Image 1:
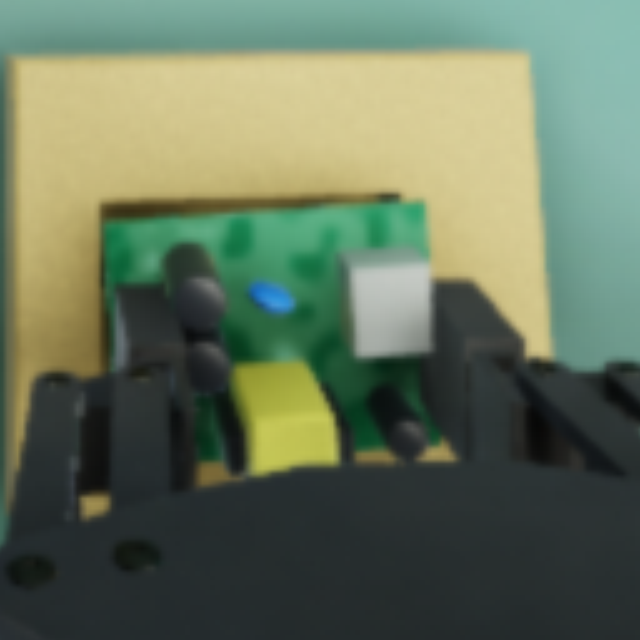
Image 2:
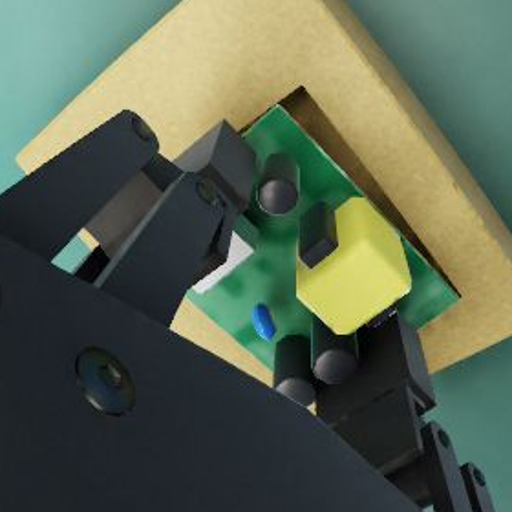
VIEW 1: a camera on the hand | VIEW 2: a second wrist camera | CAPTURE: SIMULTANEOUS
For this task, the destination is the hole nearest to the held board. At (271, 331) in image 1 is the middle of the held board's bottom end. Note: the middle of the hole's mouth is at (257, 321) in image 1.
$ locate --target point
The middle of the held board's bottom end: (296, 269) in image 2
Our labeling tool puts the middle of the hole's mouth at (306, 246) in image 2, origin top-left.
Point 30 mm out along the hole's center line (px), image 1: (324, 379)
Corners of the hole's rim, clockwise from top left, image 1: (99, 201), (402, 193), (416, 442), (103, 459)
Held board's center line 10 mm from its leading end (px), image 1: (285, 362)
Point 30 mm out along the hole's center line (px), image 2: (266, 346)
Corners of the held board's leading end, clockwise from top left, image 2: (126, 239), (278, 102), (458, 296), (309, 399)
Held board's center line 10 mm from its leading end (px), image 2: (295, 300)
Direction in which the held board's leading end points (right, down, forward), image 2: [0.03, -0.41, 0.91]
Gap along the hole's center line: 7.5 mm
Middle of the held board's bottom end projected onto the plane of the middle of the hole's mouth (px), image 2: (304, 248)
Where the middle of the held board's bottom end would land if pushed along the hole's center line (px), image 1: (256, 318)

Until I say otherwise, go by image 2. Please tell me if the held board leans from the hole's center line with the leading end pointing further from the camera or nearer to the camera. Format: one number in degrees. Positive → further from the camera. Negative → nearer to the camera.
5

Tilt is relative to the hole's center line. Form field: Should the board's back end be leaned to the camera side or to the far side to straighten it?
The back end should be leaned 5° to the far side.

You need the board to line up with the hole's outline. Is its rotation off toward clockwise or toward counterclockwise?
It's off toward counterclockwise.

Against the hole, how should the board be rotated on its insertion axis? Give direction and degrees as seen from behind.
Clockwise 4°

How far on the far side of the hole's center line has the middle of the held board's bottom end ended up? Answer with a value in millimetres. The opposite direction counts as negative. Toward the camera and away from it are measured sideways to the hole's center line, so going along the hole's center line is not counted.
0.5

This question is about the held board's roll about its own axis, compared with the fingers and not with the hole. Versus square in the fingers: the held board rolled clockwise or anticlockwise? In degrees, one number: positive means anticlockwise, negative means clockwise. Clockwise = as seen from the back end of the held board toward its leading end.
3
